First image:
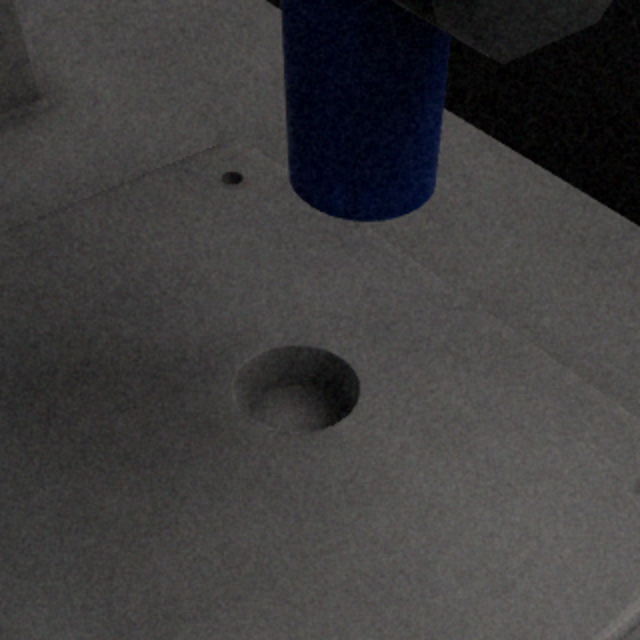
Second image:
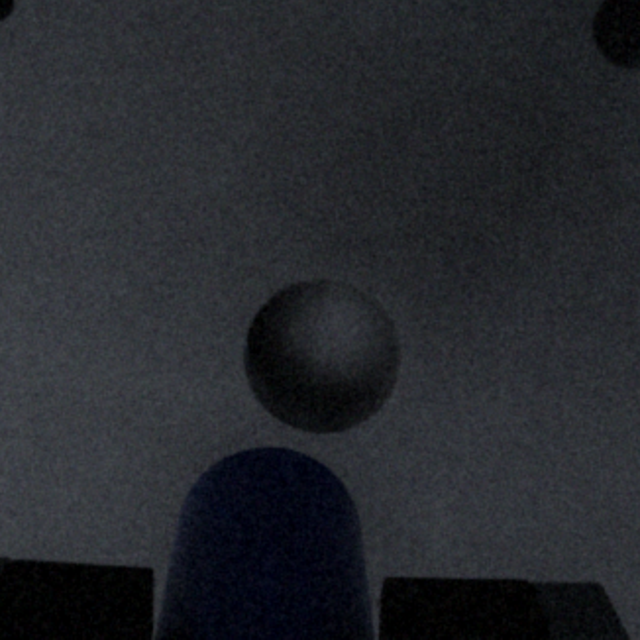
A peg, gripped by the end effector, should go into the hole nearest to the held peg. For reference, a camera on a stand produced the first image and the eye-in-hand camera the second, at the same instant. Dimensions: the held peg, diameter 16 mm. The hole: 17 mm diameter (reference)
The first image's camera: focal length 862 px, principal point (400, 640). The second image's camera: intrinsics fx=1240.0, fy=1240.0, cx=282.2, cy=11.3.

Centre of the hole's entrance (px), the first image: (296, 386)
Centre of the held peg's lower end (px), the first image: (362, 180)
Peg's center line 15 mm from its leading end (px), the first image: (366, 26)
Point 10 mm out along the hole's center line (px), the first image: (293, 326)
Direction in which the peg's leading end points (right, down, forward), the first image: [-0.06, 0.52, 0.85]
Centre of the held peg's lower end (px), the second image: (268, 535)
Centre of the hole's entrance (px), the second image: (323, 356)
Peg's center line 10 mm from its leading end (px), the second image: (266, 594)
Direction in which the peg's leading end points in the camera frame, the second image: [0.00, -0.05, 1.00]
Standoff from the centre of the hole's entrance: 29.3 mm
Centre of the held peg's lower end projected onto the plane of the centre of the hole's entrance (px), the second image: (270, 411)
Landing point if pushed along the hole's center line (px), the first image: (358, 388)
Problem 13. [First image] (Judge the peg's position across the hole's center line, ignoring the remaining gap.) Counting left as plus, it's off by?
-8.5 mm
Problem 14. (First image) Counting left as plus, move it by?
8.5 mm
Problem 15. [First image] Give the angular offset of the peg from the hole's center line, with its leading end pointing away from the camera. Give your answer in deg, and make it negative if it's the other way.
0
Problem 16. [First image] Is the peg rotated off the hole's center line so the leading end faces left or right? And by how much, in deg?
0°
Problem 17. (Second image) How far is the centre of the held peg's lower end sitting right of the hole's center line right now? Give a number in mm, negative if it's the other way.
-6.1
